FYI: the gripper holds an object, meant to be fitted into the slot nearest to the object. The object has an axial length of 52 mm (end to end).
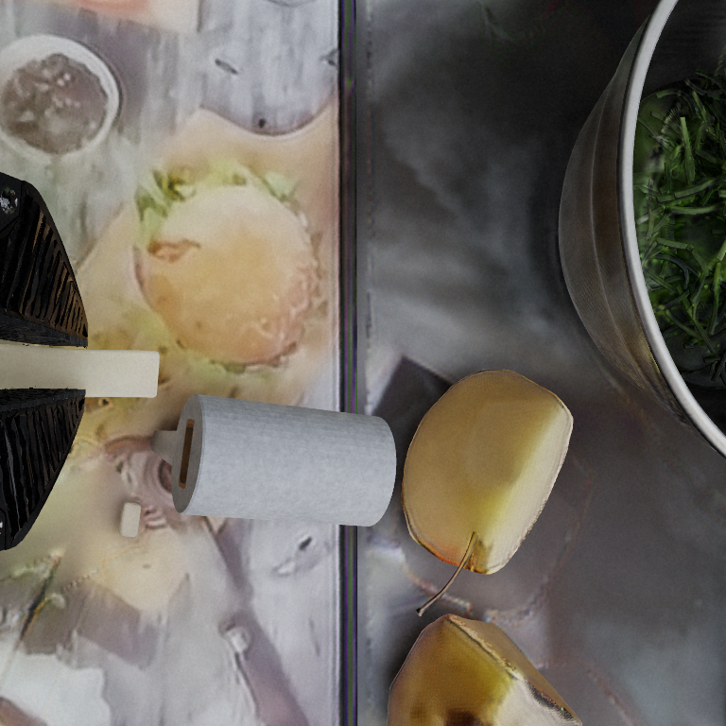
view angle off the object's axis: 81.1°
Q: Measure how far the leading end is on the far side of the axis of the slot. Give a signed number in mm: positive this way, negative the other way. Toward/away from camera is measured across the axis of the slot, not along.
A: 2.0
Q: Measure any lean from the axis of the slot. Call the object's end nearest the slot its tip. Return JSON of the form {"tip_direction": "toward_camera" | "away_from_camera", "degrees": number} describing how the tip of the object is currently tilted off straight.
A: {"tip_direction": "toward_camera", "degrees": 2.4}
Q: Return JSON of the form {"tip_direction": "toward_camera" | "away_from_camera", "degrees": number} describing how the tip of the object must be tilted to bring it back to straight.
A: {"tip_direction": "away_from_camera", "degrees": 2.4}
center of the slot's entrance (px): (186,453)
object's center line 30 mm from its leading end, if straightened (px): (29,357)
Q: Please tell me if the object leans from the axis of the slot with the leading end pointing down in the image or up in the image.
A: up
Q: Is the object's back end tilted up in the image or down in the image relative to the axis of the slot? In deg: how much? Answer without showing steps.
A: down, 5.5°
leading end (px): (158,374)
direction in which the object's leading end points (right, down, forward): [0.92, 0.04, 0.38]
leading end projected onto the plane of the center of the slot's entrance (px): (193,379)
